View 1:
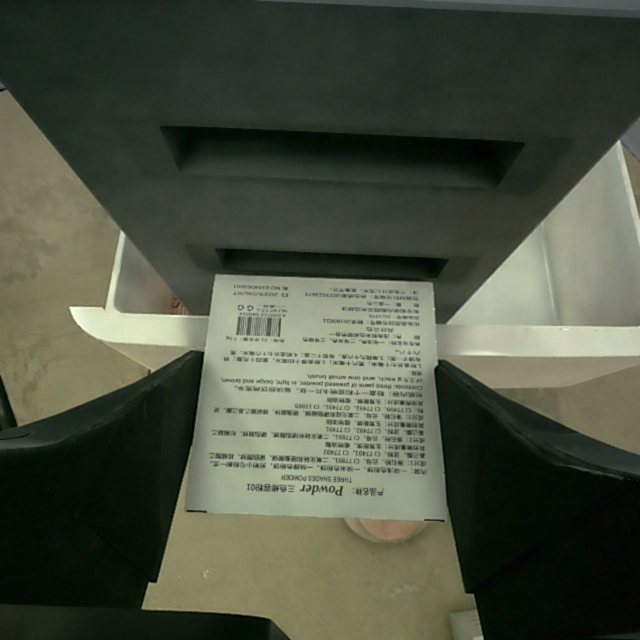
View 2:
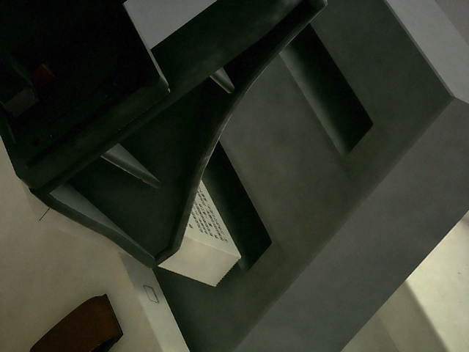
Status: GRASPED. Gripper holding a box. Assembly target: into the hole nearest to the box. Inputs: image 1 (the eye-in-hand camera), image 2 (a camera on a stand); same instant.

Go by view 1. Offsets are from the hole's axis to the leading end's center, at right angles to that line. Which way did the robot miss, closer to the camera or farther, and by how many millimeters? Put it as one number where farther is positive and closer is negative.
+11 mm
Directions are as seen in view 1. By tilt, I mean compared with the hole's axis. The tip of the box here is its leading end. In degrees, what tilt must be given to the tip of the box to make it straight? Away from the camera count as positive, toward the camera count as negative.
-2°
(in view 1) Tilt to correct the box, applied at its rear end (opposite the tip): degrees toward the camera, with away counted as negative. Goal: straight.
-2°
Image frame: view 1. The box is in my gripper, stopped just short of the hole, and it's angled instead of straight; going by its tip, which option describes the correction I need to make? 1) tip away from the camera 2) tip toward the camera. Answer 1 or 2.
2
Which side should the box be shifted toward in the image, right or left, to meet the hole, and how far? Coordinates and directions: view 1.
Right, 2 mm
